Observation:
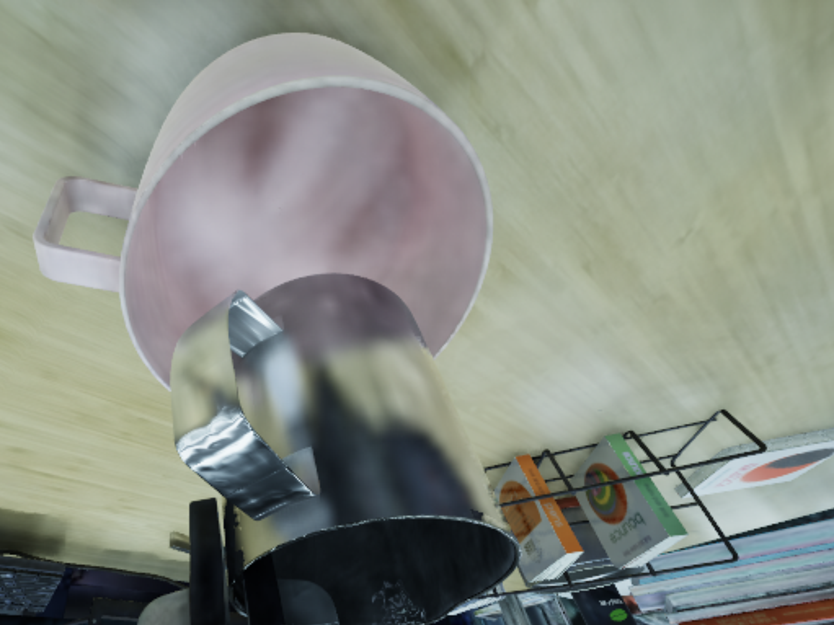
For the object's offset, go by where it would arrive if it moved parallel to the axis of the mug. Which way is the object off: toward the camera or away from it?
Away from the camera, 16.2 mm.

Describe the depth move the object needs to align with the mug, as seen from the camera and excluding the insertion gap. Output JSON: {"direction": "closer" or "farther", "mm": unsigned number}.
{"direction": "closer", "mm": 16.2}

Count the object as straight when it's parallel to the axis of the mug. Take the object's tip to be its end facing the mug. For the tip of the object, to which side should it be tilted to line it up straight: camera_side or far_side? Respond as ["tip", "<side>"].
["tip", "camera_side"]

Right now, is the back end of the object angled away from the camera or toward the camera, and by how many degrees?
Toward the camera, 5 degrees

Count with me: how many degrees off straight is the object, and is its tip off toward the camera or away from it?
5 degrees, away from the camera.
